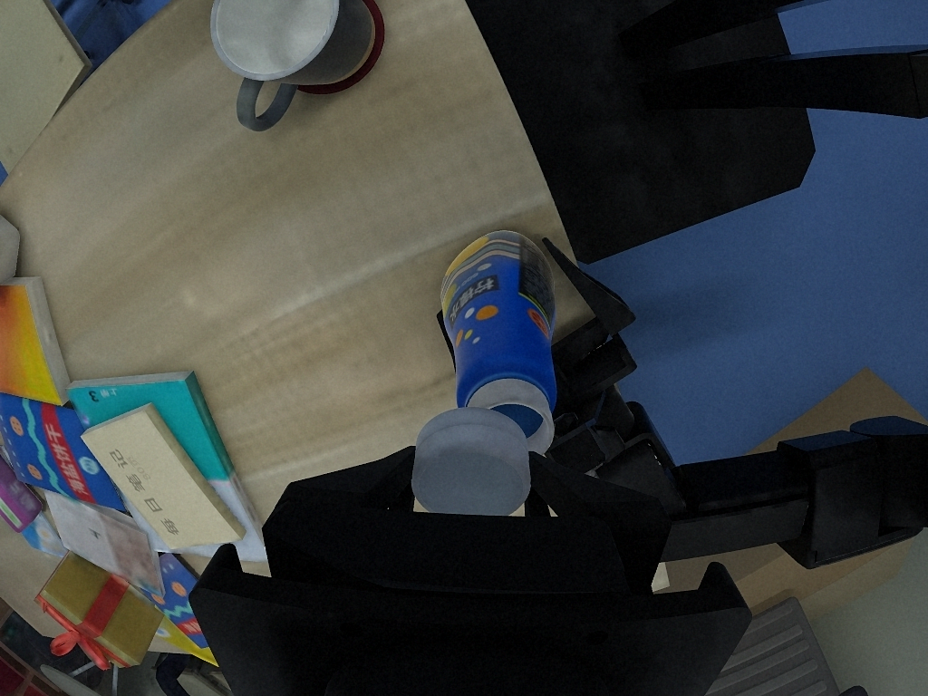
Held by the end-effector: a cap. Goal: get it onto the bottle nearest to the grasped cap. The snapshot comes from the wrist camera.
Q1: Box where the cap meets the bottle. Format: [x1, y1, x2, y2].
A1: [340, 280, 640, 580]
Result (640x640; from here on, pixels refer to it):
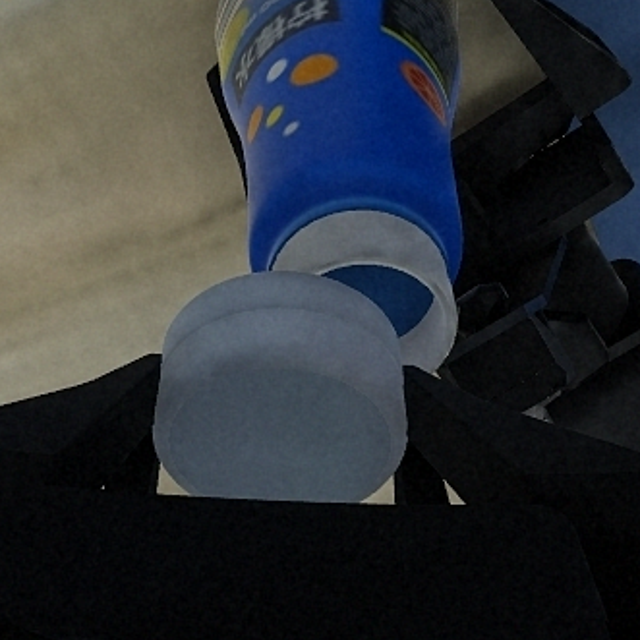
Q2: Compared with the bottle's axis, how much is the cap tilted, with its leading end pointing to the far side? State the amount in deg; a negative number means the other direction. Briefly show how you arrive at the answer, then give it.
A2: If it were straight, the cap would be seen about 39° from end-on
It's seen about 43° from end-on
Its back end leans 43 - 39 = 4° to the far side, so its leading end points to the near side
=> -4
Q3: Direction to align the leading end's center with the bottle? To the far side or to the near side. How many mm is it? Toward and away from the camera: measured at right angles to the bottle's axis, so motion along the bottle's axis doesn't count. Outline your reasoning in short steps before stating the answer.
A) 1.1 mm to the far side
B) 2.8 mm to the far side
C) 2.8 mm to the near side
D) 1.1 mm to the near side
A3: Leading end at (281, 361), bottle at (362, 333)
Gap along the axis ≈ 11.3 mm
Pushed straight on, it lands at (282, 323)
Its miss has a component of 12.5 px to the near side
Scale that way ≈ 4.39 px/mm
Offset = 12.5 / 4.39 = 2.8 mm
=> B
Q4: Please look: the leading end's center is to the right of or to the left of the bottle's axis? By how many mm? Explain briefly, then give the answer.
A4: Leading end at (281, 361), bottle at (362, 333)
Gap along the axis ≈ 11.3 mm
Pushed straight on, it lands at (282, 323)
Its miss has a component of 79.6 px left
Scale that way ≈ 5.5 px/mm
Offset = 79.6 / 5.5 = 14.5 mm
=> Left, 14.5 mm
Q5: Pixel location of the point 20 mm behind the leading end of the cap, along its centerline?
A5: (279, 447)
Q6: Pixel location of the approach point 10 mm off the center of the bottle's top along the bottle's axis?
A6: (365, 367)
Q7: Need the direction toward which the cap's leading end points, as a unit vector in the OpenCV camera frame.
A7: [0.03, -0.51, 0.86]
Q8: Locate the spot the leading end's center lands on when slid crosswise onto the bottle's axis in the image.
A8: (365, 372)
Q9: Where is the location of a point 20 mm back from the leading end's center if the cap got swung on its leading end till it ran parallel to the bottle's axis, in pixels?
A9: (278, 440)
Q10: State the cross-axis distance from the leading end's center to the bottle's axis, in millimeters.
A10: 14.7 mm
